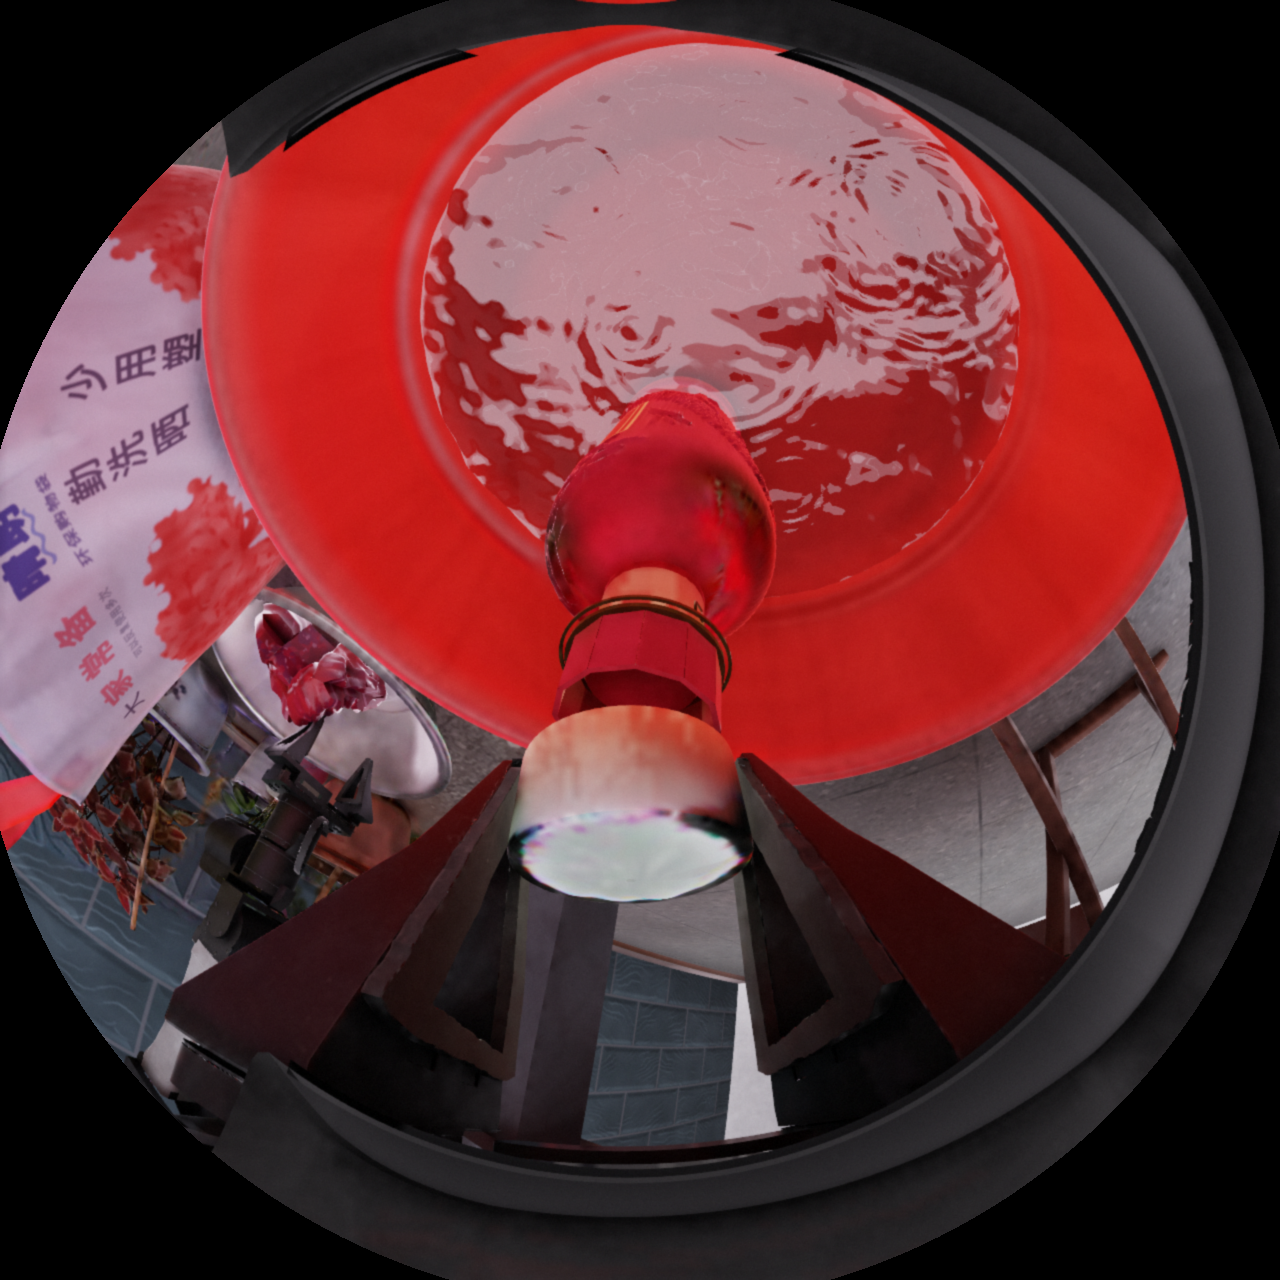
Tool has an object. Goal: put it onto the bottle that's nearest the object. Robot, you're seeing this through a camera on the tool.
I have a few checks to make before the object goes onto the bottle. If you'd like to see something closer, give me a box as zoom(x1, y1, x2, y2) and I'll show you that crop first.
zoom(430, 590, 800, 960)
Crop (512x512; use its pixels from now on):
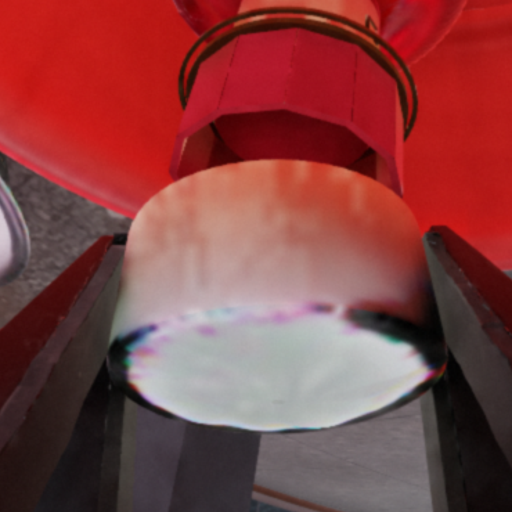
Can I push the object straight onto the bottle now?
No. Tilt the object's back end 8 degrees left and 4 degrees away from the camera, pivoting on its leading end. Then slide it straight on.
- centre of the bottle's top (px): (284, 186)
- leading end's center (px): (274, 254)
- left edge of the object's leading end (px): (128, 245)
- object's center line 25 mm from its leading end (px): (277, 403)
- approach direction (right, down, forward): [0.12, -0.67, 0.74]
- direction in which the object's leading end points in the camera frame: [-0.03, -0.64, 0.77]
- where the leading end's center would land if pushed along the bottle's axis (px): (285, 185)
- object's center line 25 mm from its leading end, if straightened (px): (249, 405)
